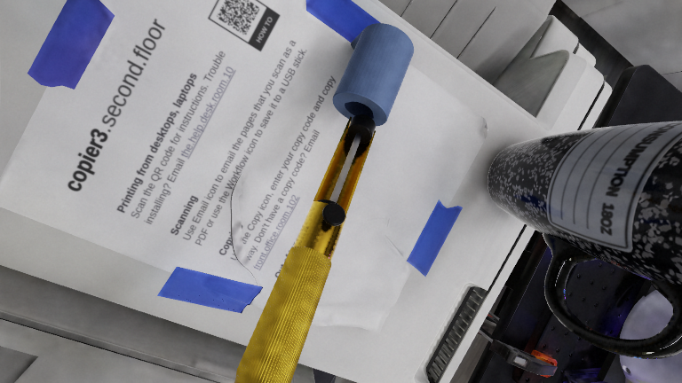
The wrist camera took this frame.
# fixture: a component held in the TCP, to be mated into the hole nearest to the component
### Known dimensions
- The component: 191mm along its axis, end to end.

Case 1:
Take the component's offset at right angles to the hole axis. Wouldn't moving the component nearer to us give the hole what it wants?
Yes
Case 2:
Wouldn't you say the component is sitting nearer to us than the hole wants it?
No
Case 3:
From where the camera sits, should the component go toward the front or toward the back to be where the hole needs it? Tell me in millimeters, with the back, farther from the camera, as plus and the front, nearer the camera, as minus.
-4 mm
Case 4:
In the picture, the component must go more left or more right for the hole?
More left
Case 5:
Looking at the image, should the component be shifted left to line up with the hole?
Yes
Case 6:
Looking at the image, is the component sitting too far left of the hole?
No
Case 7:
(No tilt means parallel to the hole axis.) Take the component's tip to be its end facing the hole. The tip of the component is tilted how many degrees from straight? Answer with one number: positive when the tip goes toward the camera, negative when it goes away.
-23°
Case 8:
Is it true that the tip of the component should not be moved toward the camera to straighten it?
No
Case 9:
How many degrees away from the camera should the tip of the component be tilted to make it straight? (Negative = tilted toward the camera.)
-23°
